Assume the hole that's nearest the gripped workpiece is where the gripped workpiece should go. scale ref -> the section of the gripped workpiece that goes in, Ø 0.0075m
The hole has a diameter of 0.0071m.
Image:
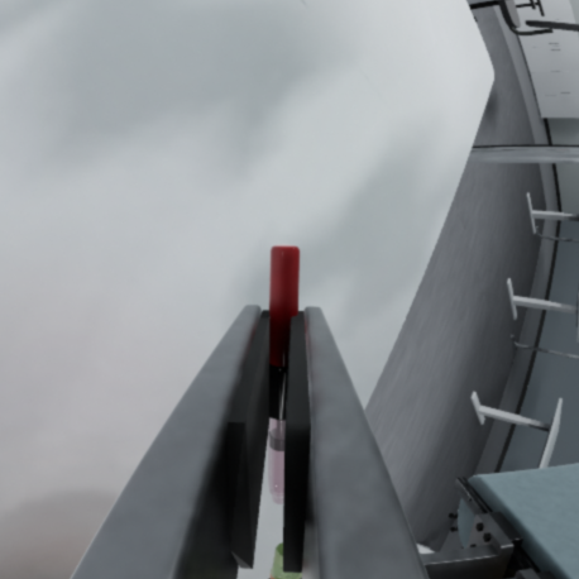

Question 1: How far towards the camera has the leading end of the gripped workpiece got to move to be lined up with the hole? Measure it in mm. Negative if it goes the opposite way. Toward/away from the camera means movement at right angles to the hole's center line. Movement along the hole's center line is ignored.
-1.4
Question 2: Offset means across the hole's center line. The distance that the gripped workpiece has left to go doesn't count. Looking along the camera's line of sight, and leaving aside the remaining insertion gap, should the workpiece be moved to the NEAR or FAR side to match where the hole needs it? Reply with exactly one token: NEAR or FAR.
FAR
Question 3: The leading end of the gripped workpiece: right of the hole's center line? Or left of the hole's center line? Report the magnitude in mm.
3.0 mm left
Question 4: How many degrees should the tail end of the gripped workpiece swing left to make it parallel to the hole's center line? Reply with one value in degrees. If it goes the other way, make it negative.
-1
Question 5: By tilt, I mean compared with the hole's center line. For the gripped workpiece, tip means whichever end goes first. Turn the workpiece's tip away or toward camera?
toward
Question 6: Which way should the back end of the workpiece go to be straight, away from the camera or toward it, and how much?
Away from the camera, 11 degrees.
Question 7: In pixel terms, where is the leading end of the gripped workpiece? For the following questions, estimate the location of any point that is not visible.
(280, 498)
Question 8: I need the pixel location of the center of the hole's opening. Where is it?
(288, 549)
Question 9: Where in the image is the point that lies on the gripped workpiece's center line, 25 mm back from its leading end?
(281, 427)
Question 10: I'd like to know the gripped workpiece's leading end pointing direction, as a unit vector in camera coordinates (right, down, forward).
[-0.03, 0.92, 0.40]
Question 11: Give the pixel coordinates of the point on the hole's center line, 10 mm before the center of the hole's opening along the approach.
(289, 524)
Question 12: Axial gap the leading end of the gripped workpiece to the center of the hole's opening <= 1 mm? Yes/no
No
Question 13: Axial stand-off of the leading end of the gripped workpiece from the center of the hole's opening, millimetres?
20.7 mm
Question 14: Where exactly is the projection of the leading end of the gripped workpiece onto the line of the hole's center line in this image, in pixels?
(291, 496)
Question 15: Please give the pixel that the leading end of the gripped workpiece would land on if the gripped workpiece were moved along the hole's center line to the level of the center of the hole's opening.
(278, 551)
